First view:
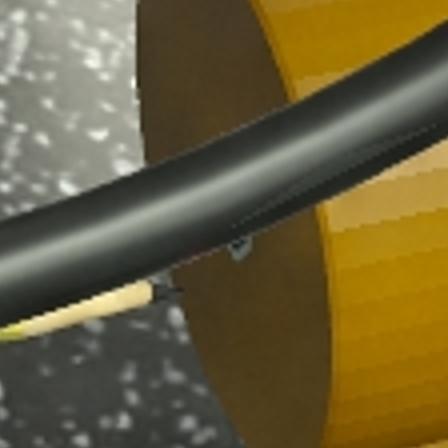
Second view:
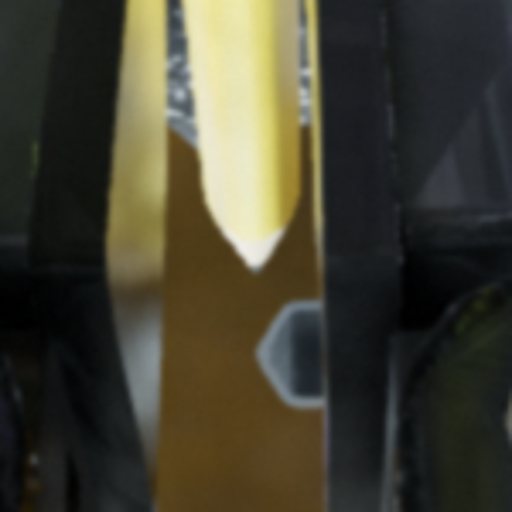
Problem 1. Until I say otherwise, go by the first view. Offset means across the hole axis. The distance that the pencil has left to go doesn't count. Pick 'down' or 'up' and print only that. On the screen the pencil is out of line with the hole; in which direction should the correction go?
up
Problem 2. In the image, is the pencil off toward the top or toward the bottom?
Bottom
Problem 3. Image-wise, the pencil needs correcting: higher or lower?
Higher
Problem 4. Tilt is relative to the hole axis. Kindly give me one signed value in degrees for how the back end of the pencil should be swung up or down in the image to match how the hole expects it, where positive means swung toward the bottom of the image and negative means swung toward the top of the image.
+9°
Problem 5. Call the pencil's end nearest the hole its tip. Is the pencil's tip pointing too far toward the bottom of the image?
Yes
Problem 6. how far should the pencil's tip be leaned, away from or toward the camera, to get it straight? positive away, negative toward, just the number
-10°
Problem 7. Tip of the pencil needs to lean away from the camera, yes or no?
No
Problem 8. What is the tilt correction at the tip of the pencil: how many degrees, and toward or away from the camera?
10° toward the camera
